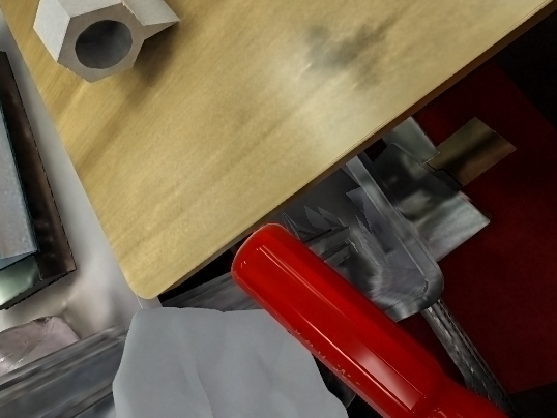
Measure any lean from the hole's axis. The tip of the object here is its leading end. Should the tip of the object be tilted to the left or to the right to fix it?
The tip should be tilted to the right.

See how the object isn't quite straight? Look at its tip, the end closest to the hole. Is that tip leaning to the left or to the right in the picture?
Left

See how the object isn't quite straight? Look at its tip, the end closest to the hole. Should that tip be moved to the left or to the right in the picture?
Right

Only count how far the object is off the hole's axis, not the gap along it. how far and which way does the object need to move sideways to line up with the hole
1.6 mm right

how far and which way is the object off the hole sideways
1.6 mm left

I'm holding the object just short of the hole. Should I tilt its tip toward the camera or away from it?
Away from the camera.

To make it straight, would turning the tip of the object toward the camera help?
No

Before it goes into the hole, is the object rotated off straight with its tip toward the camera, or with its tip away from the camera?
It's rotated with its tip toward the camera.
